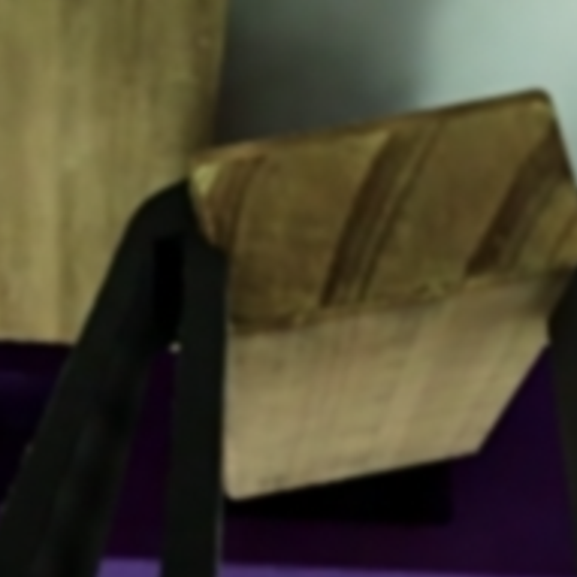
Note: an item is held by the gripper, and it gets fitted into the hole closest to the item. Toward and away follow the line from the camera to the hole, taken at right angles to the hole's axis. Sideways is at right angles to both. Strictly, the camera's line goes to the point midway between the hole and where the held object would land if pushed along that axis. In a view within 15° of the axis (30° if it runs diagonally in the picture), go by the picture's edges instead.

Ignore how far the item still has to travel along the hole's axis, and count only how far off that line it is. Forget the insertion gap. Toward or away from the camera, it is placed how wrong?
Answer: Too far away from the camera

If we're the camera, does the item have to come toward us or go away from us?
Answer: toward us

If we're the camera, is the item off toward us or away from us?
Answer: away from us

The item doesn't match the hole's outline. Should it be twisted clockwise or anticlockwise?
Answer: clockwise

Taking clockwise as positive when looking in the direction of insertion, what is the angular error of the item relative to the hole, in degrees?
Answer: -12.5°

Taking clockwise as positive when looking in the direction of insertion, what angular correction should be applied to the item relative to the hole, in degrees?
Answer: 12.5°

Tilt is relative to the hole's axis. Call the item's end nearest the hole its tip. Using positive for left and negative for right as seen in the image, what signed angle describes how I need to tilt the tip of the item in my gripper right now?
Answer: 2.3°

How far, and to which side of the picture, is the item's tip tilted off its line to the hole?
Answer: 2.3° to the right

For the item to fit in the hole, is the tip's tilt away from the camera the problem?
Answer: Yes

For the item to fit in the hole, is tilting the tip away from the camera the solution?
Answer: No

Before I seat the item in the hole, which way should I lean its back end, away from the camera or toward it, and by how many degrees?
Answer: Away from the camera, by 9.7 degrees.

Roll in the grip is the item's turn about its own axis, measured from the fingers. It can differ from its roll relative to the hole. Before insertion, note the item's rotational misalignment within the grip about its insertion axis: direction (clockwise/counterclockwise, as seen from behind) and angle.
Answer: Counterclockwise, 13.2°
